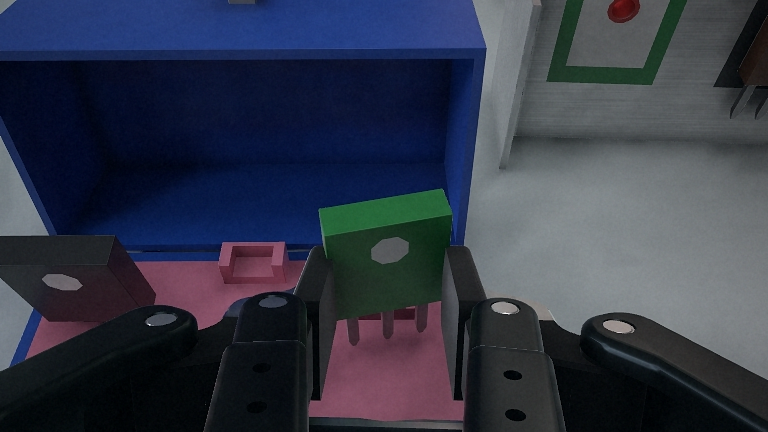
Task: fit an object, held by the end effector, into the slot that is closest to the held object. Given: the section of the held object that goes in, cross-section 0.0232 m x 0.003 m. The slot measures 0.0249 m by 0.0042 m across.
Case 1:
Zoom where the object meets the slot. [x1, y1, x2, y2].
[270, 182, 520, 432]
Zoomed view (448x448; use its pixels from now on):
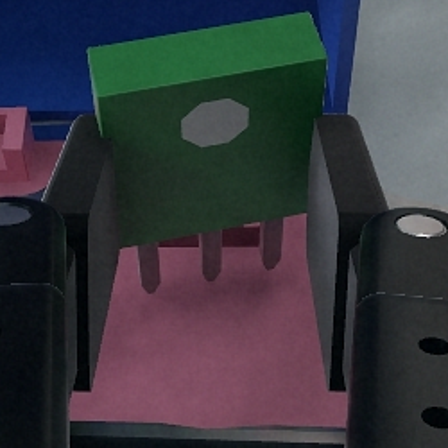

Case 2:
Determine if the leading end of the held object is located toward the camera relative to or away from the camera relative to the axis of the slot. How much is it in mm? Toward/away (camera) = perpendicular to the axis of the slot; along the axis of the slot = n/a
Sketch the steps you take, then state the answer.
Lower end at x=210, y=278, slot at x=209, y=236
Gap along the axis ≈ 2.7 mm
Pushed straight in, it lands at x=210, y=286
Its miss has a component of 49.8 px toward the camera
Scale that way ≈ 5.23 px/mm
Offset = 49.8 / 5.23 = 9.5 mm
So: 9.5 mm toward

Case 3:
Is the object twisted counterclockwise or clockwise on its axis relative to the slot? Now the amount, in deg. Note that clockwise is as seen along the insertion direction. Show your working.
Across its lower end, its midline runs from x=145, y=291 to x=274, y=266
Matched to the slot, that would run from x=144, y=279 to x=276, y=278
So it's rolled about 12° counterclockwise
So: 12 degrees counterclockwise

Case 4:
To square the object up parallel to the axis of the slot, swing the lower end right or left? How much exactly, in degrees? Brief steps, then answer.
Lower end at x=210, y=278
50 mm back along its center line: x=207, y=73
If it were straight, that would be at x=212, y=90
The difference has a component of 5.4 px left
At about 7.66 px/mm, that's 5.4 / 7.66 = 0.7 mm
Its upper end leans asin(0.7 / 50) = 1° that way, so its lower end points right
So: 1 degree left

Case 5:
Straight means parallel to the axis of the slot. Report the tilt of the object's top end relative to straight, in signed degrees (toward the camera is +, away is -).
-3°

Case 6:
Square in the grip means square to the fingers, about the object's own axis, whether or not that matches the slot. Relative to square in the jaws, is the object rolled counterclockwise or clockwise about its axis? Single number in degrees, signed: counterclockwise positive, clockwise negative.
14
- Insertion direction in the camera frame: [0.00, 0.64, 0.77]
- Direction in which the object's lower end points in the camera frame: [0.01, 0.69, 0.73]
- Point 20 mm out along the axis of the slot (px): x=210, y=171
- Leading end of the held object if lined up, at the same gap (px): x=209, y=228
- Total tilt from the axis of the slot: 4 degrees
